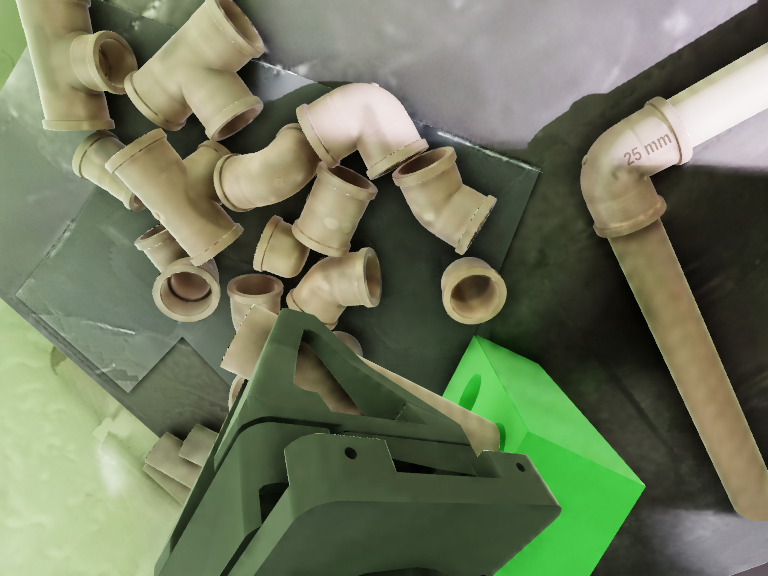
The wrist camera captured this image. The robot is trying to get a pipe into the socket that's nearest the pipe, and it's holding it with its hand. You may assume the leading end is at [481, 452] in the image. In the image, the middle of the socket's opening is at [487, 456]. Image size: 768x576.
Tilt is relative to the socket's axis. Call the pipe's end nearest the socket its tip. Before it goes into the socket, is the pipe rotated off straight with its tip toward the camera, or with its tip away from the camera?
It's rotated with its tip away from the camera.
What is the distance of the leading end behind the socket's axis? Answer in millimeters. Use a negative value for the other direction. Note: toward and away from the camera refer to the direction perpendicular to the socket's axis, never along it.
2
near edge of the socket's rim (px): [500, 462]
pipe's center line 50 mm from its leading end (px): [375, 401]
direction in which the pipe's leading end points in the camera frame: [0.87, 0.46, 0.17]
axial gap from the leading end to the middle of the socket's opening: 3 mm
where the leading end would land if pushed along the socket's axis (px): [486, 454]
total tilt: 9 deg
